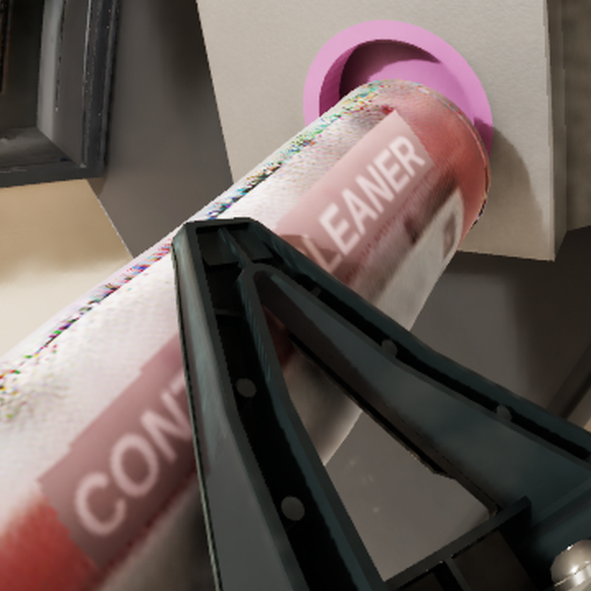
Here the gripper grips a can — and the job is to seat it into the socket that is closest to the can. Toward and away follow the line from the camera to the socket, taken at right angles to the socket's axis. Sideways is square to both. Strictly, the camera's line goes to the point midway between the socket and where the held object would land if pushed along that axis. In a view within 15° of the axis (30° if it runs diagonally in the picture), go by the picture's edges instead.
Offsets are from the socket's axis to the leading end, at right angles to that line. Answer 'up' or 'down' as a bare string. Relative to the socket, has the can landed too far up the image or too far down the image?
down

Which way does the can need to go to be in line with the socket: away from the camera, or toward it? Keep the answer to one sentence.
It needs to go away from the camera.
